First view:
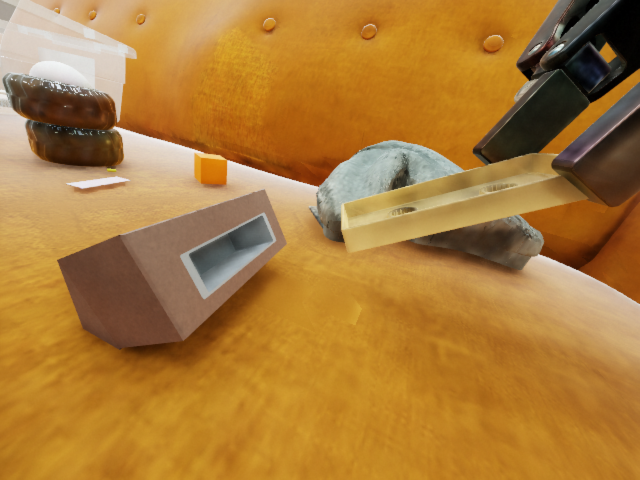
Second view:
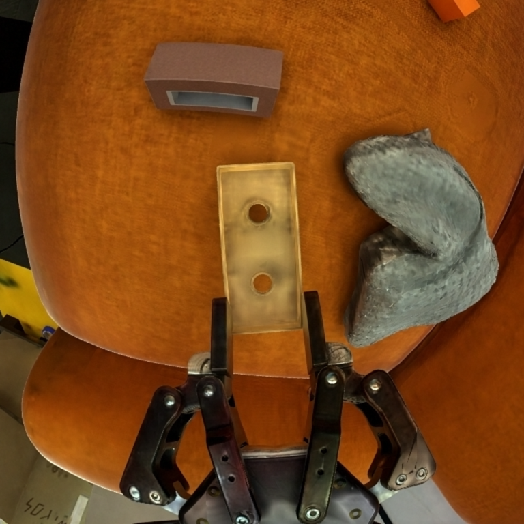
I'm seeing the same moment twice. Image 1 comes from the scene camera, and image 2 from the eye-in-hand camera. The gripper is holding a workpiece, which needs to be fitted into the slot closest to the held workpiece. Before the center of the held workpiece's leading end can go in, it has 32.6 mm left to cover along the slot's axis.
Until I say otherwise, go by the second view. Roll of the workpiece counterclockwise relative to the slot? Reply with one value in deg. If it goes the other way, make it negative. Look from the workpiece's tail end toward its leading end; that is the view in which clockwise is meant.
4
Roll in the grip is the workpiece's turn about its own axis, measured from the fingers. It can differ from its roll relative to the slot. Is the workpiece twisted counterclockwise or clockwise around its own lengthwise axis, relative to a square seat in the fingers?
clockwise
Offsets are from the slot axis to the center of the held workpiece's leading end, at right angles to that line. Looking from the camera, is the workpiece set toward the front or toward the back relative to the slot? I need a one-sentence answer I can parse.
It is set toward the back.
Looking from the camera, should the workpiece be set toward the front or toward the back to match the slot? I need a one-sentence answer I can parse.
It should be set toward the front.
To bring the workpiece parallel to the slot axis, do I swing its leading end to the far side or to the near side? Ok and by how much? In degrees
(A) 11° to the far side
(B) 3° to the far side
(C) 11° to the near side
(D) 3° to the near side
B
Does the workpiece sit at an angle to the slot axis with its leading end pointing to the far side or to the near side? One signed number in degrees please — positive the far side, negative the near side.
-3
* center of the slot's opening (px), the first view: (241, 246)
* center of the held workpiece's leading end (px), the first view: (343, 224)
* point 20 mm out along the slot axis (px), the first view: (287, 232)
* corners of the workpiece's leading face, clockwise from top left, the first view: (341, 203), (345, 220), (347, 254), (341, 230)
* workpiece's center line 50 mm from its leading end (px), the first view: (465, 194)
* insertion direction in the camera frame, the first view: [-0.90, 0.23, 0.36]
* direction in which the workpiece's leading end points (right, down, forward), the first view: [-0.96, 0.23, 0.18]
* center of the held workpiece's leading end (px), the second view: (255, 165)
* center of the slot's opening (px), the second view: (212, 100)
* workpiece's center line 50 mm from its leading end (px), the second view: (261, 260)
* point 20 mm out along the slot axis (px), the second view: (205, 131)
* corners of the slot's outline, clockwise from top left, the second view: (170, 91), (253, 97), (251, 110), (174, 104)
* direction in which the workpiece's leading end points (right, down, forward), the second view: [-0.06, -1.00, -0.07]
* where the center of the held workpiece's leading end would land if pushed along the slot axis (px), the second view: (261, 114)
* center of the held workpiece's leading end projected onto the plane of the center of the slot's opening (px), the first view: (281, 241)
